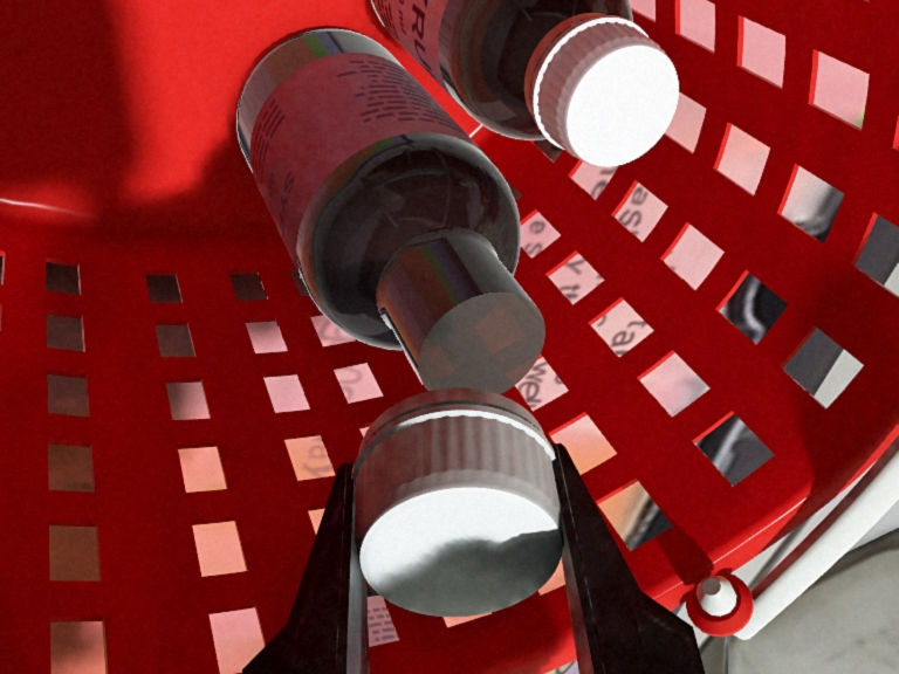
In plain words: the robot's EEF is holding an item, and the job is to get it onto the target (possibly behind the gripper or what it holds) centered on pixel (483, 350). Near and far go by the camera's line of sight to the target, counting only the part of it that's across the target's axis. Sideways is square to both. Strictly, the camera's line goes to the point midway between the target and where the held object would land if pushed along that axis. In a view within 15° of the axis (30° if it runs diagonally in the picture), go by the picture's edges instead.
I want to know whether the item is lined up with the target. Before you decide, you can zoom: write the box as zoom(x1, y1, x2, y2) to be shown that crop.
zoom(250, 204, 720, 674)
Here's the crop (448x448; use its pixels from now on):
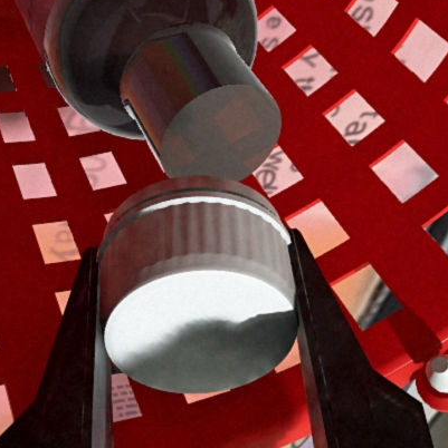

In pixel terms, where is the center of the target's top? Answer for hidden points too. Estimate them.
(221, 140)

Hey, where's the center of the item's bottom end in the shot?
(193, 241)

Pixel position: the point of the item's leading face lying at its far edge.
(225, 295)

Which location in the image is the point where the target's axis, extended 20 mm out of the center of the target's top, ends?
(274, 217)

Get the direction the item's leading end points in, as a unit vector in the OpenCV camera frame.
[-0.06, -0.62, 0.78]

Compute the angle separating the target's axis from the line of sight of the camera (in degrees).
44.3 degrees

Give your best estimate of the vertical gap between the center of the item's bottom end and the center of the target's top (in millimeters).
12.2 mm

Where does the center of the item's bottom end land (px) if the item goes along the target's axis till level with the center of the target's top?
(167, 193)

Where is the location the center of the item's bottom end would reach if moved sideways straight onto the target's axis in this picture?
(252, 185)

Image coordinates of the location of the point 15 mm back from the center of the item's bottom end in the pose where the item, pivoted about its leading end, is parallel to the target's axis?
(230, 309)

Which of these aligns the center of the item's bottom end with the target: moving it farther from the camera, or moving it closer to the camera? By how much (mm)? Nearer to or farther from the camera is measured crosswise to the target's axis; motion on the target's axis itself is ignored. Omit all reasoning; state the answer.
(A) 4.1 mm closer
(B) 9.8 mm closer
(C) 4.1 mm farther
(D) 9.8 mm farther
A

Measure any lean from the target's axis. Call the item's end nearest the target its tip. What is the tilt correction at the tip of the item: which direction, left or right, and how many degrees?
Left, 16.6°

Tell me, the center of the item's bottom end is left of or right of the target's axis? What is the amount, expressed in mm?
Left, 12.5 mm
